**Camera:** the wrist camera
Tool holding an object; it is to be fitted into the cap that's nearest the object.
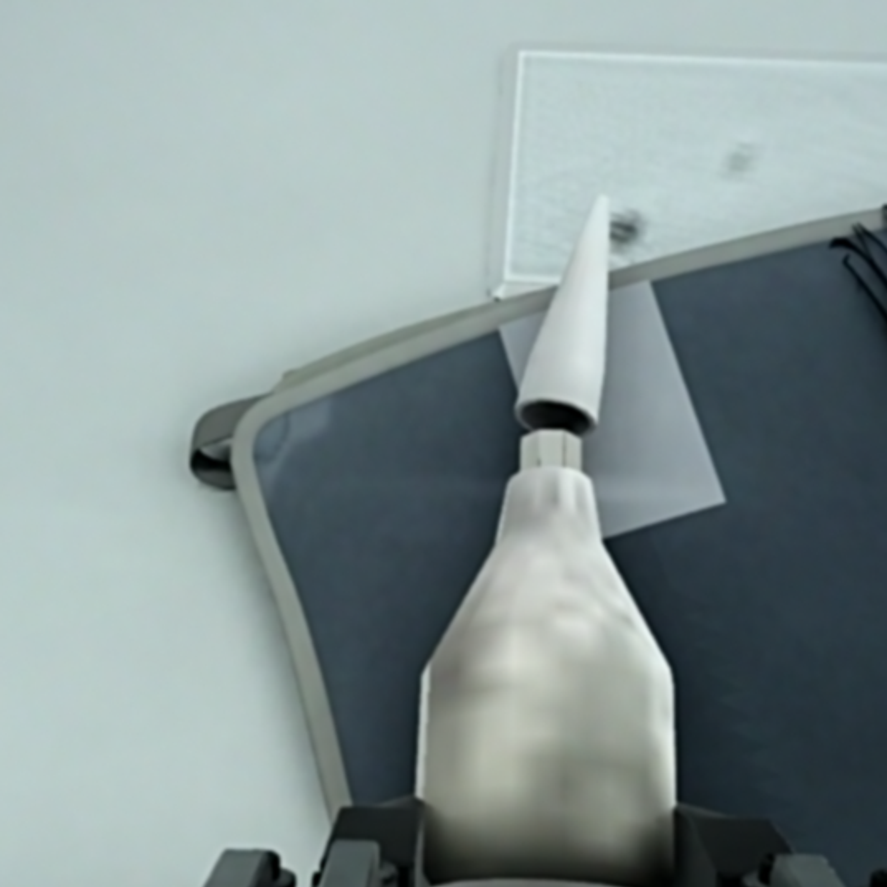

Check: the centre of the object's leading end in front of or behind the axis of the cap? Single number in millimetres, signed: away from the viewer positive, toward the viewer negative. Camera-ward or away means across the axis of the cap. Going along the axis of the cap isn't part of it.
1
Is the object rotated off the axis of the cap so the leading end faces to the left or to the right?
left
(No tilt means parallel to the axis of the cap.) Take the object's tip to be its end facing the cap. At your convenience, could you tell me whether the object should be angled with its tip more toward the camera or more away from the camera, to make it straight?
Toward
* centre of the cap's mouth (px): [554, 419]
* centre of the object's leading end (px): [550, 444]
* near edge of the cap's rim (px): [558, 402]
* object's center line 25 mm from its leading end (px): [548, 565]
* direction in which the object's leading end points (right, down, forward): [0.06, -0.92, 0.38]
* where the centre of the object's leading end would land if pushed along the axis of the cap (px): [555, 421]
